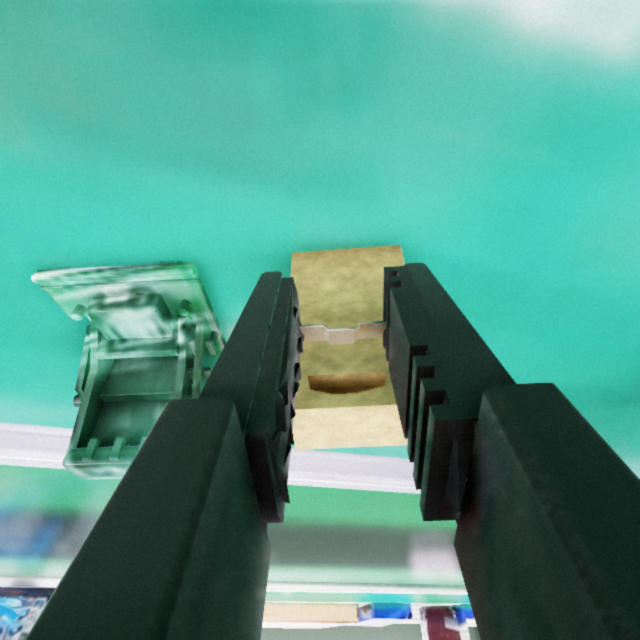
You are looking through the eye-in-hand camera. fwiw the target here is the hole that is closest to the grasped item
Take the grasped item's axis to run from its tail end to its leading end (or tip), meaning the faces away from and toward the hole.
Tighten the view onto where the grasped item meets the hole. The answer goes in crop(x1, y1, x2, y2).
crop(270, 260, 450, 440)
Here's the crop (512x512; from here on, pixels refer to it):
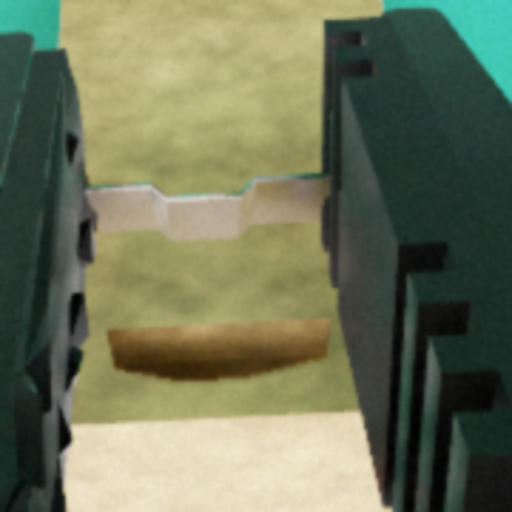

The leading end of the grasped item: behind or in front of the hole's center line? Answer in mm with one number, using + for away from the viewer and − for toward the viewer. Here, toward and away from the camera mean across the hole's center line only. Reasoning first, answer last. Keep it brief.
Leading end at (214, 216), hole at (219, 351)
Gap along the axis ≈ 20.9 mm
Pushed straight in, it lands at (221, 368)
Its miss has a component of 17.0 px toward the viewer
Scale that way ≈ 10.14 px/mm
Offset = 17.0 / 10.14 = 1.7 mm
=> -1.7

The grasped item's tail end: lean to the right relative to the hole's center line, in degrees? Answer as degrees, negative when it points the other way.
1

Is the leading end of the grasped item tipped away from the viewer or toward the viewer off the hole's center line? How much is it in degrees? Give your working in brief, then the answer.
Leading end at (214, 216)
10 mm back along its center line: (214, 174)
If it were straight, that would be at (209, 119)
The difference has a component of 46.2 px toward the viewer
At about 11.8 px/mm, that's 46.2 / 11.8 = 3.9 mm
Its tail end leans asin(3.9 / 10) = 23° that way, so its leading end points away from the viewer
=> 23° away

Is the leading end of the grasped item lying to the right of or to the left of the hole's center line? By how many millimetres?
0.1 mm right

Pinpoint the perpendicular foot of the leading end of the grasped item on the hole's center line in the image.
(211, 198)

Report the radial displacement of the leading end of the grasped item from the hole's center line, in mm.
1.7
